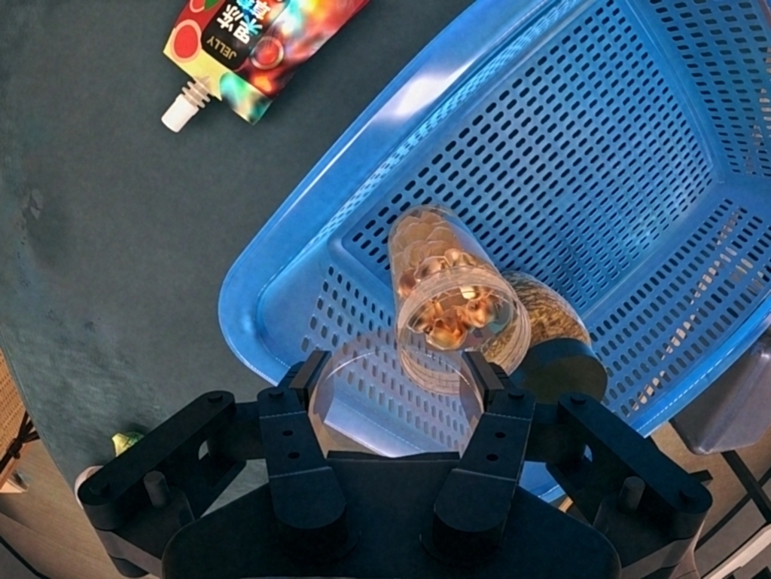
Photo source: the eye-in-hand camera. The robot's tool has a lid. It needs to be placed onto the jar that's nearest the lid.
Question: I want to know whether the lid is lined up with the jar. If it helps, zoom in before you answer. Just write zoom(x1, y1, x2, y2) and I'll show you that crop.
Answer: zoom(140, 99, 620, 579)
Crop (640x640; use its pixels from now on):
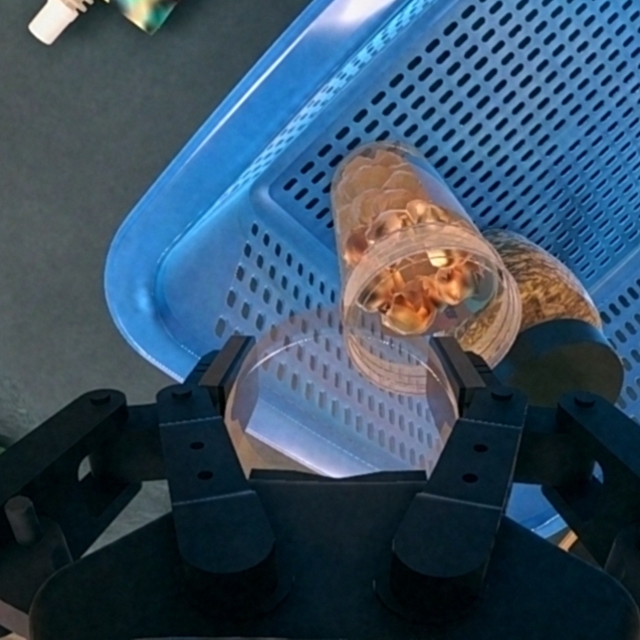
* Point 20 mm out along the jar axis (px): (451, 372)
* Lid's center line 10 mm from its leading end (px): (341, 427)
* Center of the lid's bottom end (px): (341, 407)
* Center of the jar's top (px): (435, 328)
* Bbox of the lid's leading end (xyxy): [235, 305, 448, 490]
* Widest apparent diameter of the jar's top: 182 px
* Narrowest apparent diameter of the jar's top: 143 px
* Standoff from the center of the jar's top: 27.1 mm
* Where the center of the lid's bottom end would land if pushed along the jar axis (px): (336, 343)

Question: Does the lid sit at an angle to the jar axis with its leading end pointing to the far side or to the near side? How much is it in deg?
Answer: 15 degrees to the far side

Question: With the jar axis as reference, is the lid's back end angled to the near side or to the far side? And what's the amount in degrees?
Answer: 15 degrees to the near side
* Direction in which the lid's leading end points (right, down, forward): [0.03, -0.22, 0.97]

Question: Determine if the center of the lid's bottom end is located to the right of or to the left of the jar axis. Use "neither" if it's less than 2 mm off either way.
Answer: Left

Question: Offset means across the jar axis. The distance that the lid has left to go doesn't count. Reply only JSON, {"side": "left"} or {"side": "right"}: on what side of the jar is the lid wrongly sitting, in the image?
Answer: {"side": "left"}
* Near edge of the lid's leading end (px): (315, 308)
